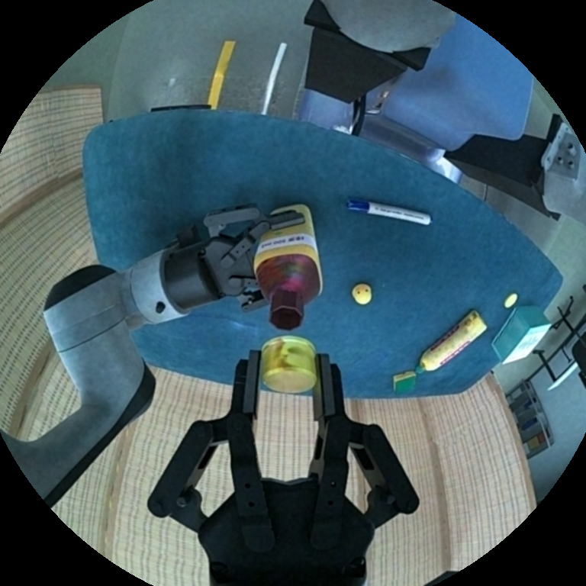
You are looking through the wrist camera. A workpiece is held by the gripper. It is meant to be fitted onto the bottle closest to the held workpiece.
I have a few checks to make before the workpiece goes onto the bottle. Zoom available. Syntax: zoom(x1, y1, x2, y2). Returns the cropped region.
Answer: zoom(240, 280, 380, 420)
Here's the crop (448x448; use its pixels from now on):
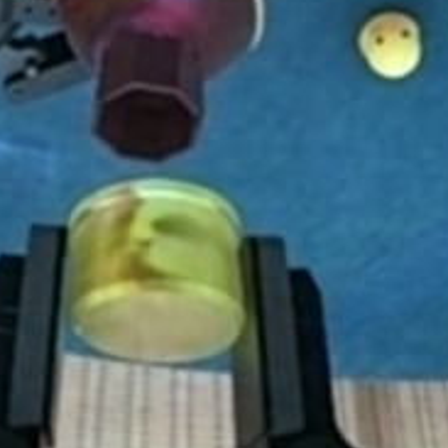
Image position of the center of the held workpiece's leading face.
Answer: (154, 228)
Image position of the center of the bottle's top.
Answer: (146, 125)
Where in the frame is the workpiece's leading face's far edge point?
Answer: (151, 272)
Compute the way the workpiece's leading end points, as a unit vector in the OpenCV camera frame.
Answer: [-0.02, -0.64, 0.76]
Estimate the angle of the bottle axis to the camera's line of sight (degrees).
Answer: 45.3 degrees
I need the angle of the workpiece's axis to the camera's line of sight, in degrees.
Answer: 55.0 degrees
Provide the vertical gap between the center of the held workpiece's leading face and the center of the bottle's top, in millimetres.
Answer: 35 mm
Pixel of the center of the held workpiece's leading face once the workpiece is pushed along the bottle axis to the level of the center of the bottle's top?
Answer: (159, 106)
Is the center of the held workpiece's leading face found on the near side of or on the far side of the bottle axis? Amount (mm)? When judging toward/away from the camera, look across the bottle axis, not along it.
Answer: Near side, 6 mm
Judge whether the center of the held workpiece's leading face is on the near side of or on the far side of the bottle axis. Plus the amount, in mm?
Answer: Near side, 6 mm
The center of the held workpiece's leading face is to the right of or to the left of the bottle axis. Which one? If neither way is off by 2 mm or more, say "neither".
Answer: Right
